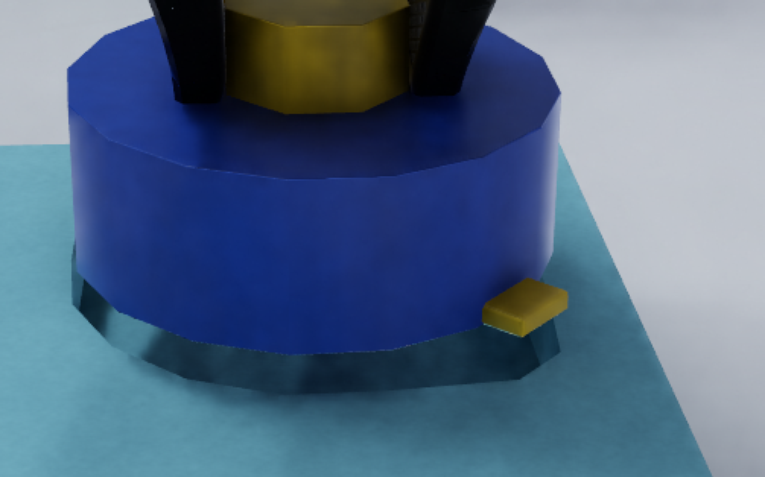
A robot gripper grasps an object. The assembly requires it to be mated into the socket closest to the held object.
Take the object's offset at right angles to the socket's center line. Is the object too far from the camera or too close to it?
Too close to the camera, by 5 mm.

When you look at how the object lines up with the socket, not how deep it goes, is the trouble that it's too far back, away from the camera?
No

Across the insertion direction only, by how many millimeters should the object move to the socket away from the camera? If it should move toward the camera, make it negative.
+5 mm

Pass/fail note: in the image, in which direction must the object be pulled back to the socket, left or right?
Left

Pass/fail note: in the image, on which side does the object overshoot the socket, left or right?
Right

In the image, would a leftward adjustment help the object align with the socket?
Yes
